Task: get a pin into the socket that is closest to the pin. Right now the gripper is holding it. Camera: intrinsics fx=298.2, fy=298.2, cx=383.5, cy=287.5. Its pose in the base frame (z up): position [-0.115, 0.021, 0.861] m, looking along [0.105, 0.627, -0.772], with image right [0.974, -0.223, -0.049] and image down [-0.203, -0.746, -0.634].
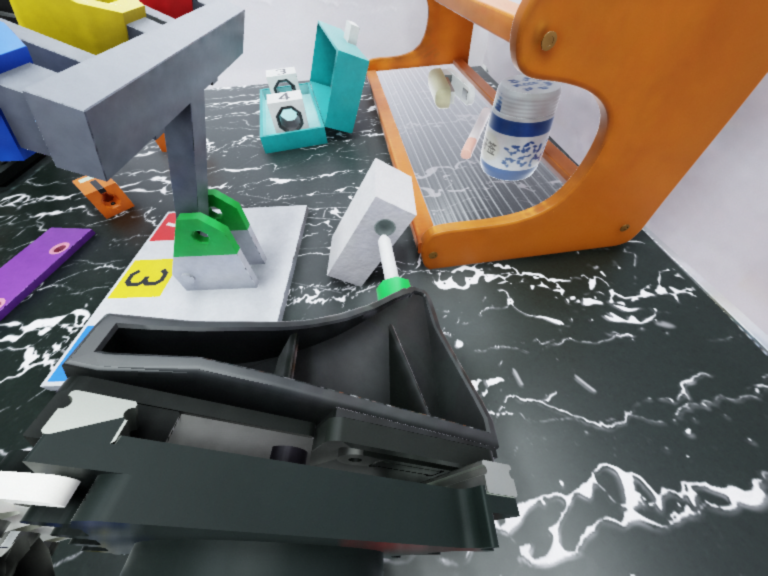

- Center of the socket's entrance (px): x=384, y=227
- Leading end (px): x=383, y=237
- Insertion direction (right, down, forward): [-0.02, -0.77, 0.64]
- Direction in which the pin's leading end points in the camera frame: [-0.13, -0.76, 0.63]
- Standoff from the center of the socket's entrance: 14.1 mm
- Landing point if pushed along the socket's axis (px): x=383, y=223
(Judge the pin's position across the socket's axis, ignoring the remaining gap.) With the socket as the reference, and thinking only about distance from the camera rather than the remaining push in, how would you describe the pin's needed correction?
Further from the camera
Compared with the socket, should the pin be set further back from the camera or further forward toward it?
Further back
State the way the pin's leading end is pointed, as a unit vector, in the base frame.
[0.09, 1.00, 0.00]
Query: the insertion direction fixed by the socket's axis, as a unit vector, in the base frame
[0.21, 0.98, 0.00]
